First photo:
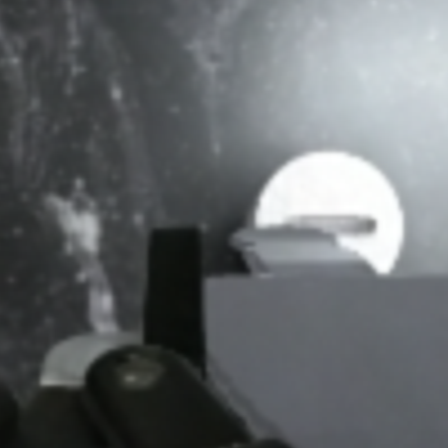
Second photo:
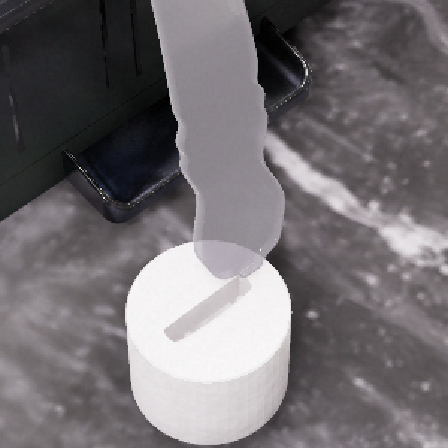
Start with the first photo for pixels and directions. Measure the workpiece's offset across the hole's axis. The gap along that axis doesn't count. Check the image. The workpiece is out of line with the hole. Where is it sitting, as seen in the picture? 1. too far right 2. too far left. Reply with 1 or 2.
2

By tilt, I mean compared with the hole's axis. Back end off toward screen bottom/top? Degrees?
Toward screen bottom, 12°

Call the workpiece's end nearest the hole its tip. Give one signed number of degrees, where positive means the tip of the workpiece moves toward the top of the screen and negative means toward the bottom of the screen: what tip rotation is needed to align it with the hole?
-12

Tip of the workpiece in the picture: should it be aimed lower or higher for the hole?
lower

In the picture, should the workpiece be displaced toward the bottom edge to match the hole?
No
